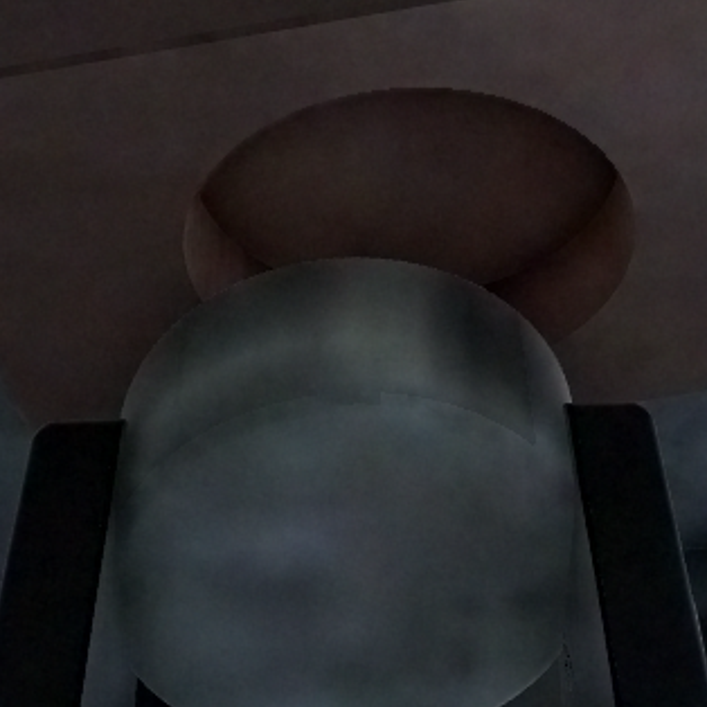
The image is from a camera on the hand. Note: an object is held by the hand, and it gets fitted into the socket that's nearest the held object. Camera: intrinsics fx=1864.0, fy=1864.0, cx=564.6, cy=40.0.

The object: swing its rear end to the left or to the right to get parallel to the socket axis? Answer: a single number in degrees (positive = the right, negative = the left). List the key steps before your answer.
Leading end at (349, 440)
10 mm back along its center line: (351, 527)
If it were straight, that would be at (350, 548)
The difference has a component of 2.3 px to the right
At about 13.07 px/mm, that's 2.3 / 13.07 = 0.2 mm
Its rear end leans asin(0.2 / 10) = 1° that way, so its leading end points to the left
=> -1
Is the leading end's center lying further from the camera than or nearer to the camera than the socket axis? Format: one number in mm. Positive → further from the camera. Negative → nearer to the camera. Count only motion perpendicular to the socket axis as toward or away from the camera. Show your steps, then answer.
Leading end at (349, 440), socket at (412, 247)
Gap along the axis ≈ 12.3 mm
Pushed straight in, it lands at (348, 319)
Its miss has a component of 70.3 px further from the camera
Scale that way ≈ 7.57 px/mm
Offset = 70.3 / 7.57 = 9.3 mm
=> 9.3
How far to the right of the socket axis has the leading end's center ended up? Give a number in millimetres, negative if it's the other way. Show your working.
Leading end at (349, 440), socket at (412, 247)
Gap along the axis ≈ 12.3 mm
Pushed straight in, it lands at (348, 319)
Its miss has a component of 65.3 px to the left
Scale that way ≈ 11.88 px/mm
Offset = 65.3 / 11.88 = 5.5 mm
=> -5.5
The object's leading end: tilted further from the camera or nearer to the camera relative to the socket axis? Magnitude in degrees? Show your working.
Leading end at (349, 440)
10 mm back along its center line: (351, 527)
If it were straight, that would be at (350, 548)
The difference has a component of 17.1 px nearer to the camera
At about 7.11 px/mm, that's 17.1 / 7.11 = 2.4 mm
Its rear end leans asin(2.4 / 10) = 14° that way, so its leading end points further from the camera
=> further, 14°
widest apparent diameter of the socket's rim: 453 px
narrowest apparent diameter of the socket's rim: 293 px
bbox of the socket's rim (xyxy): [183, 88, 635, 383]
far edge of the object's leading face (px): (355, 603)
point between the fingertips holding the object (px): (351, 494)
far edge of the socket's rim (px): (412, 383)
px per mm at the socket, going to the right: 12.1
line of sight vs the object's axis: 41°
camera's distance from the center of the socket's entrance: 15.6 cm
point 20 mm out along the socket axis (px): (420, 450)
